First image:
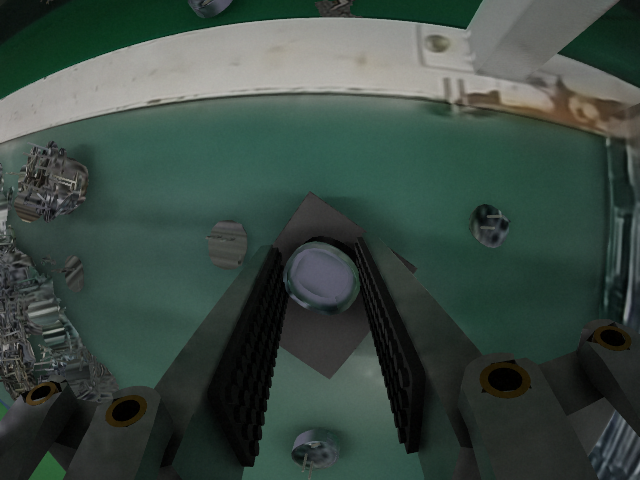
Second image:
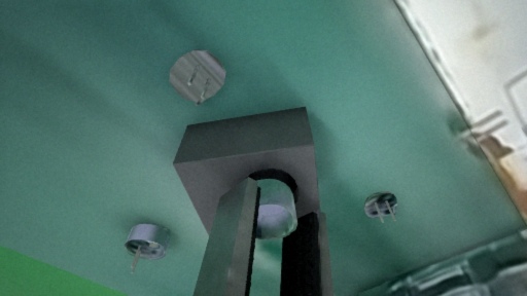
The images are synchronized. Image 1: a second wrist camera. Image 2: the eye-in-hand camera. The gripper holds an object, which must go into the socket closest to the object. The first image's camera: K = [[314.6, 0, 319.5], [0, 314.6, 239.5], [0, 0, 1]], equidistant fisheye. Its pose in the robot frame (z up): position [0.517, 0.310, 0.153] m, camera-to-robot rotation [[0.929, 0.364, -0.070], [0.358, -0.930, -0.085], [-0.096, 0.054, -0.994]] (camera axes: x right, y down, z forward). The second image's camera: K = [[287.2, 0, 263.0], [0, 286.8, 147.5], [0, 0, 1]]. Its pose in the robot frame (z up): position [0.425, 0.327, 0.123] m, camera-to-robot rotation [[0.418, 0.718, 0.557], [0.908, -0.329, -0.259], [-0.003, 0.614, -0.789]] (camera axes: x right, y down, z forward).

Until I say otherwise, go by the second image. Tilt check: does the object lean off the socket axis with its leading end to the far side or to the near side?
Near side
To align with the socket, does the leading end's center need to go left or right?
Right
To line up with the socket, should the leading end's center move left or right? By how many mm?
1.5 mm right
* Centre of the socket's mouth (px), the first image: (327, 270)
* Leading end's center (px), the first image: (322, 273)
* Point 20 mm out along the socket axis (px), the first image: (323, 279)
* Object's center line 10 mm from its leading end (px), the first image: (321, 278)
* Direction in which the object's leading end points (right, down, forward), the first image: [0.02, -0.07, 1.00]
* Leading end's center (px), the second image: (267, 197)
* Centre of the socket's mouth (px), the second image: (271, 192)
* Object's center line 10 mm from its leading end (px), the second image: (268, 216)
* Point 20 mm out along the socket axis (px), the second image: (271, 228)
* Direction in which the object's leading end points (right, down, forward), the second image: [-0.04, -0.66, 0.75]
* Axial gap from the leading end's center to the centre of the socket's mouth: 4.1 mm
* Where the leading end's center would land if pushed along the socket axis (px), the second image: (267, 191)
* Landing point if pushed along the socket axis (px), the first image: (323, 272)
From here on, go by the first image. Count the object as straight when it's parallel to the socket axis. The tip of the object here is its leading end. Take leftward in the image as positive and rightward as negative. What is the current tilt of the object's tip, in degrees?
4°
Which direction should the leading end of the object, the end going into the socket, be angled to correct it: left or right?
right
